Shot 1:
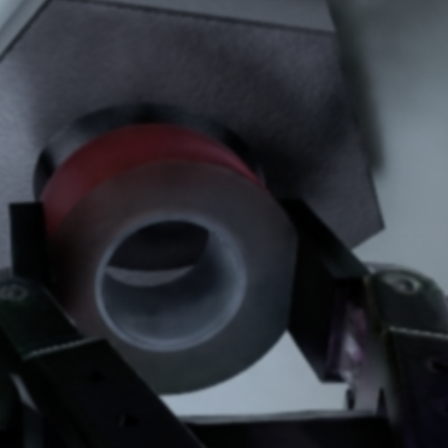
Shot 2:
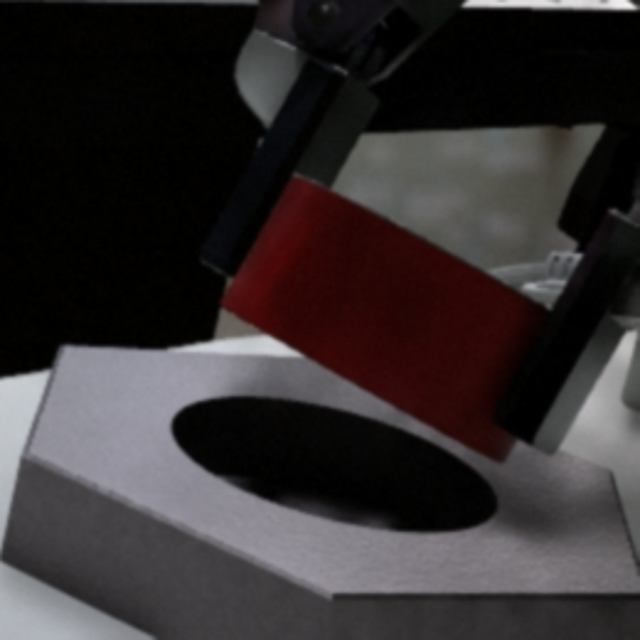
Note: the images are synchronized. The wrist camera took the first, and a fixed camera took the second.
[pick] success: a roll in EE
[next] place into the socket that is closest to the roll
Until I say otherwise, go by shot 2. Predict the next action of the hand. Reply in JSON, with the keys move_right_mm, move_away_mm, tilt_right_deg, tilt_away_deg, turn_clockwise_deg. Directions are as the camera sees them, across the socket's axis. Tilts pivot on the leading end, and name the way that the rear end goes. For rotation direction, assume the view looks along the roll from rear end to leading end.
{"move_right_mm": -1.0, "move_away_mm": -0.4, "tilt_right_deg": -15, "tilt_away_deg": -17, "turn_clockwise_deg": 0}
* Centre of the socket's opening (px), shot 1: (146, 194)
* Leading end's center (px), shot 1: (149, 231)
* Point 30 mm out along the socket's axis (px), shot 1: (144, 290)
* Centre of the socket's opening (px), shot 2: (334, 461)
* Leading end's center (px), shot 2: (359, 385)
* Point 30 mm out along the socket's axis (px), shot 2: (377, 287)
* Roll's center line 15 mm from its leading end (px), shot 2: (405, 304)
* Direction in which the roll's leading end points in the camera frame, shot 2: [-0.49, 0.87, 0.03]
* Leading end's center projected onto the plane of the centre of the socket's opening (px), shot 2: (340, 461)
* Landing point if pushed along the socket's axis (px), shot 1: (150, 192)
